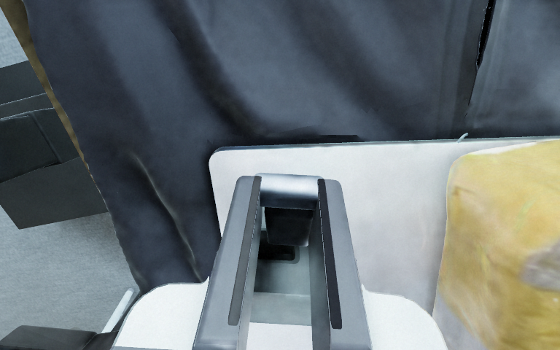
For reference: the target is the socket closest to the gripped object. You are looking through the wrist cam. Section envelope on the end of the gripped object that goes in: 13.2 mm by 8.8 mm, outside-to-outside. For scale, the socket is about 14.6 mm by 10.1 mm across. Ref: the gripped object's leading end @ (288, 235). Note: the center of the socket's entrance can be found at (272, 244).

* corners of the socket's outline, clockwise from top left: (251, 230), (295, 231), (295, 260), (246, 258)
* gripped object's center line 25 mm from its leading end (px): (290, 183)
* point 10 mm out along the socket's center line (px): (271, 226)
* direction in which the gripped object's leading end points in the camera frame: [0.01, 0.70, 0.71]
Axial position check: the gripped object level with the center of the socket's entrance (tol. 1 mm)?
yes
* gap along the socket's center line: 0.2 mm
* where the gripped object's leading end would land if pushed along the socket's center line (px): (288, 235)
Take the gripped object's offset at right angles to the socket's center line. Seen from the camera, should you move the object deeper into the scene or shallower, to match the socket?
Shallower
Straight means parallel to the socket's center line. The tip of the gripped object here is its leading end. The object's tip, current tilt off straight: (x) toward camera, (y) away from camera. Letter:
y
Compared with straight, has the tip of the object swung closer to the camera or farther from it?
farther
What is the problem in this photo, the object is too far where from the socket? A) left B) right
B
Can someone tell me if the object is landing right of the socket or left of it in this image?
It's landing right of it.
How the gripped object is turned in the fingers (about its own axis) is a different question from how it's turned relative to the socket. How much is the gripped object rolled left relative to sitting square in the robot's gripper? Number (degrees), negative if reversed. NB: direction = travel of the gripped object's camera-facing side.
1
